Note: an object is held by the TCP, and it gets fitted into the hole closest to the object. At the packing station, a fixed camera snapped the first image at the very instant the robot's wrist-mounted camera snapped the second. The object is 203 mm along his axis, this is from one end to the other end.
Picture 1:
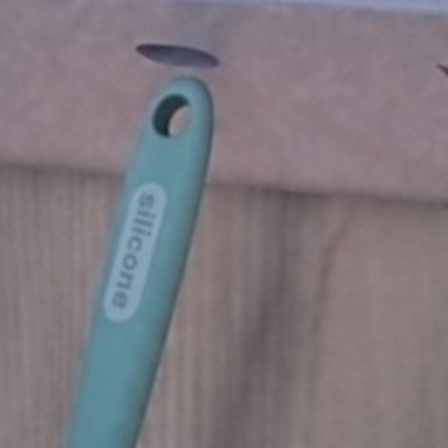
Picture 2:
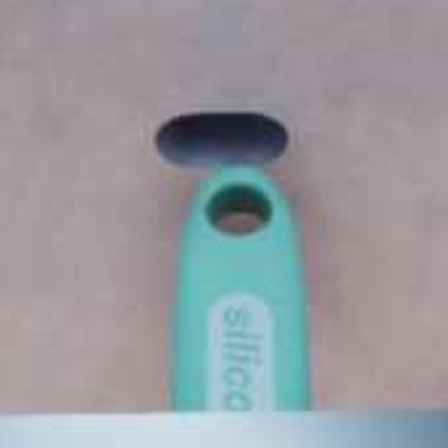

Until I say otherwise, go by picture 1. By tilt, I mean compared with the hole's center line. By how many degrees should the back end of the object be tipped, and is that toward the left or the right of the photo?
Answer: 3°, toward the left.

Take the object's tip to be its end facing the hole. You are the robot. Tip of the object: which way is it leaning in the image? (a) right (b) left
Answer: b

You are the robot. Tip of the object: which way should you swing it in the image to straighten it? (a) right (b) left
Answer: a

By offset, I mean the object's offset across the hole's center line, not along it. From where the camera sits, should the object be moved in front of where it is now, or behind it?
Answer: in front

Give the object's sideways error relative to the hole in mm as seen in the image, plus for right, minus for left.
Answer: +3.2 mm

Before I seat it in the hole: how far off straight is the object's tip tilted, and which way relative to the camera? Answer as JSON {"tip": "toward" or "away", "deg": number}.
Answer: {"tip": "toward", "deg": 5}
